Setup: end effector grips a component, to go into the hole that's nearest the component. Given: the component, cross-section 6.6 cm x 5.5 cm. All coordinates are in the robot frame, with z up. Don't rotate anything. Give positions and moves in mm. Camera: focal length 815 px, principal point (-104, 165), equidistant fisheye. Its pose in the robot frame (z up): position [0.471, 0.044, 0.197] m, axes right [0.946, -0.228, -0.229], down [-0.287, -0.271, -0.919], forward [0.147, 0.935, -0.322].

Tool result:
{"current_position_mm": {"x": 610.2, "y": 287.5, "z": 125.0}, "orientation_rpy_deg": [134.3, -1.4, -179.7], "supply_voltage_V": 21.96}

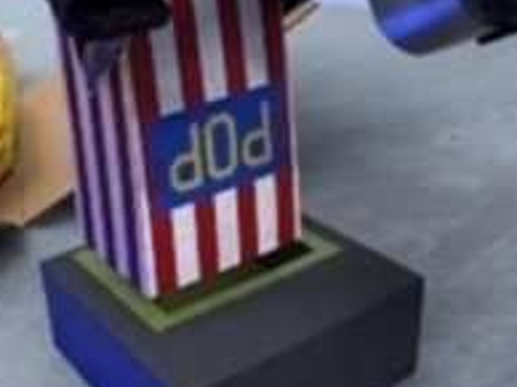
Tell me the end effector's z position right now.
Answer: 125.0 mm
